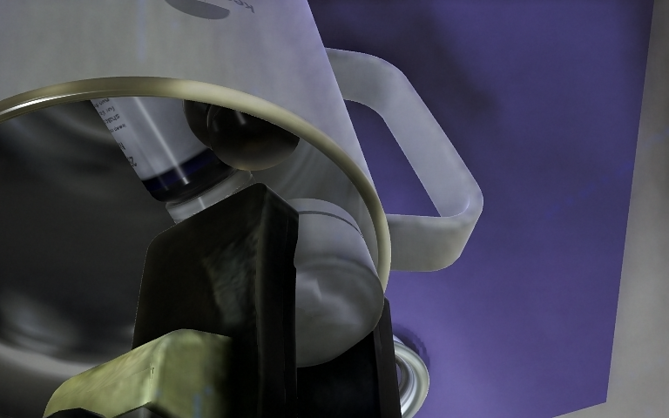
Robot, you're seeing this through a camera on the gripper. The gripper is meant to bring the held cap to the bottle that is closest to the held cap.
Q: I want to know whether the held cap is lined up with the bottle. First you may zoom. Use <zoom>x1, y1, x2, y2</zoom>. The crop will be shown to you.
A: <zoom>80, 40, 440, 400</zoom>
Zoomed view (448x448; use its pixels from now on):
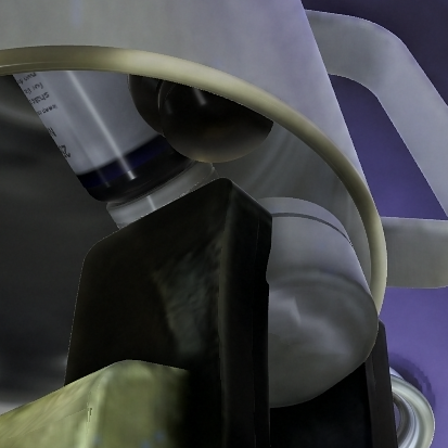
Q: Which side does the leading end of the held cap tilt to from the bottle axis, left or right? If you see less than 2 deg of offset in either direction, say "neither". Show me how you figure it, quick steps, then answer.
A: Leading end at (264, 266)
10 mm back along its center line: (282, 324)
If it were straight, that would be at (277, 329)
The difference has a component of 5.3 px right
At about 8.92 px/mm, that's 5.3 / 8.92 = 0.6 mm
Its tail end leans asin(0.6 / 10) = 3° that way, so its leading end points left
Answer: Left
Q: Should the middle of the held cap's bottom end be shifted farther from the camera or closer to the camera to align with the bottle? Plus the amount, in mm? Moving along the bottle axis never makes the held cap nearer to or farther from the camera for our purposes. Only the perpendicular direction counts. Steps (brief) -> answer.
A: Leading end at (264, 266), bottle at (218, 118)
Gap along the axis ≈ 28.4 mm
Pushed straight on, it lands at (233, 125)
Its miss has a component of 9.8 px farther from the camera
Scale that way ≈ 5.69 px/mm
Offset = 9.8 / 5.69 = 1.7 mm
Answer: Closer, 1.7 mm
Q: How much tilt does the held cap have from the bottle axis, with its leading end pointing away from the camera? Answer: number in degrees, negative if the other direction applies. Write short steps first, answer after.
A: If it were straight, the held cap would be seen about 46° from end-on
It's seen about 43° from end-on
Its tail end leans 46 - 43 = 3° closer to the camera, so its leading end points farther from the camera
Answer: 3
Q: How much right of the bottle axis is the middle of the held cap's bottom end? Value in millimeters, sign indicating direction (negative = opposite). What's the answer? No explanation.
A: 1.8
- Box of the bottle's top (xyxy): [161, 70, 275, 163]
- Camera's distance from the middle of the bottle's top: 13.5 cm
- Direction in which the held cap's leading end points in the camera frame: [-0.25, -0.61, 0.75]
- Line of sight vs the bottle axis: 37 deg
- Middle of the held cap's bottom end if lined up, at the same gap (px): (247, 259)
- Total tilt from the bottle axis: 5 deg
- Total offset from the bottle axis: 2.5 mm
